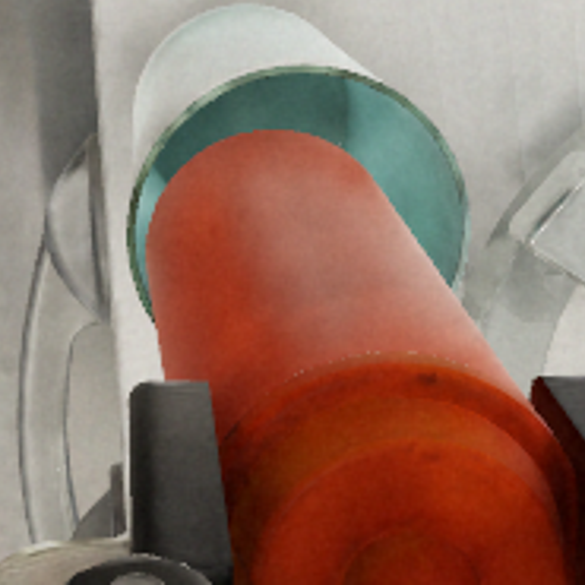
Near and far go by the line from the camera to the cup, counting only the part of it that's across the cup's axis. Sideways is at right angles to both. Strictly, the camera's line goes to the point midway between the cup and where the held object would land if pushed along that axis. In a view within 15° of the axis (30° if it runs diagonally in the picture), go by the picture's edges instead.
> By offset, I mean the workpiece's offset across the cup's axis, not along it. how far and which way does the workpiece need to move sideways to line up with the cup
4.5 mm right

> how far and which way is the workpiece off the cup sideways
4.5 mm left

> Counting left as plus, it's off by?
4.5 mm
